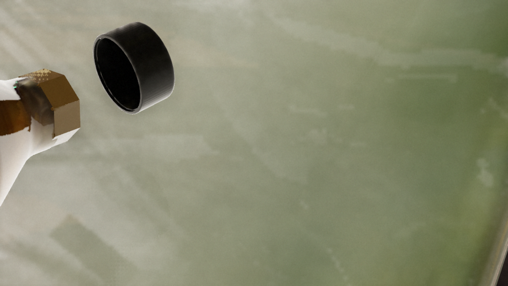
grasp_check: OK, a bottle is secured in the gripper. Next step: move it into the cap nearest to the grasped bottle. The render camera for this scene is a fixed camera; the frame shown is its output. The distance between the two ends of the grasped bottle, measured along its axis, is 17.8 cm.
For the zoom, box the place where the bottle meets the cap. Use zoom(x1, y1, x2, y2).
zoom(0, 0, 250, 250)
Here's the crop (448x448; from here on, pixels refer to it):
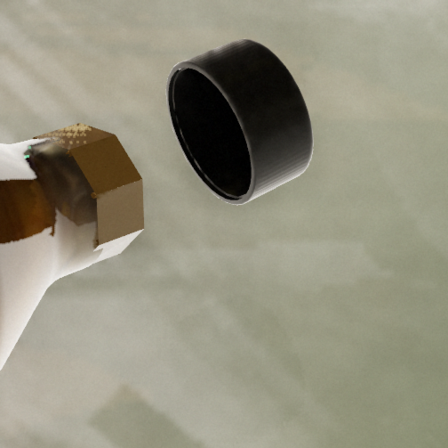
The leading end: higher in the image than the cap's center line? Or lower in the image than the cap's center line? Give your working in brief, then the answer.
Leading end at [101, 188], cap at [210, 135]
Gap along the axis ≈ 25.9 mm
Pushed straight in, it lands at [212, 137]
Its miss has a component of 3.6 px down in the image
Scale that way ≈ 5.11 px/mm
Offset = 3.6 / 5.11 = 0.7 mm
=> lower
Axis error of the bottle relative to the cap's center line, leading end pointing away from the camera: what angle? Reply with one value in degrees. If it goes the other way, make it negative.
+16
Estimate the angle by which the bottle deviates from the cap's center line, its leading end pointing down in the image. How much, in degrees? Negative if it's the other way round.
+5
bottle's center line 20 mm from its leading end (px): [19, 214]
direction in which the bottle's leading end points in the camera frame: [0.63, -0.27, 0.73]
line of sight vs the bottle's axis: 52 deg
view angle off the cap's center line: 64 deg
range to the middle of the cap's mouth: 42.3 cm
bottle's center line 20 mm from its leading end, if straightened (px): [9, 229]
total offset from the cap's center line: 0.8 mm
